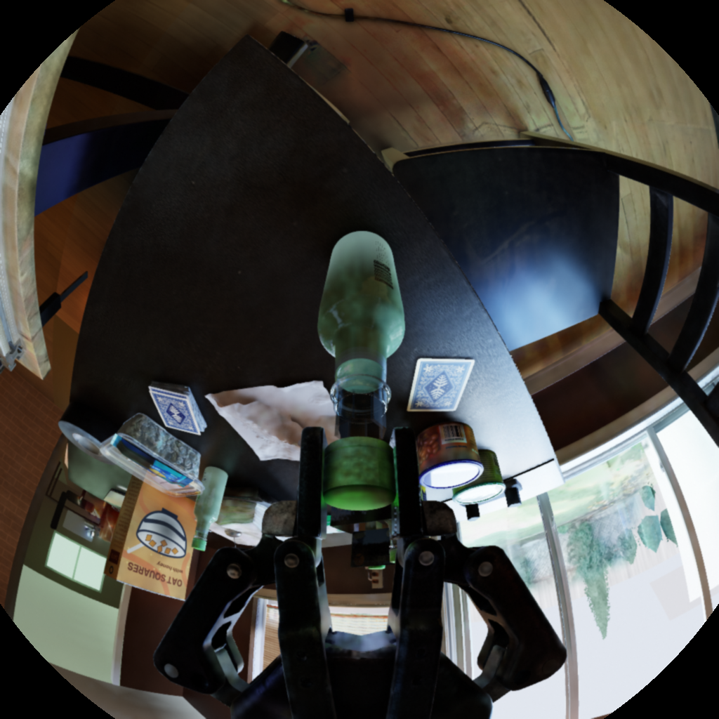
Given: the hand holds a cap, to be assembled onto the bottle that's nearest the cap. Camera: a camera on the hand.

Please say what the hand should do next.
It's lined up and straight, so guide it straight on.
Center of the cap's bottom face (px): (359, 454)
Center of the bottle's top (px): (359, 432)
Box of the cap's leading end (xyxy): [323, 436, 394, 469]
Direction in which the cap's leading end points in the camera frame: [0.00, -0.68, 0.73]
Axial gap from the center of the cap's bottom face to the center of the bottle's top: 9.8 mm
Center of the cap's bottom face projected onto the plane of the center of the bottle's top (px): (359, 432)
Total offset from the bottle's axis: 0.2 mm
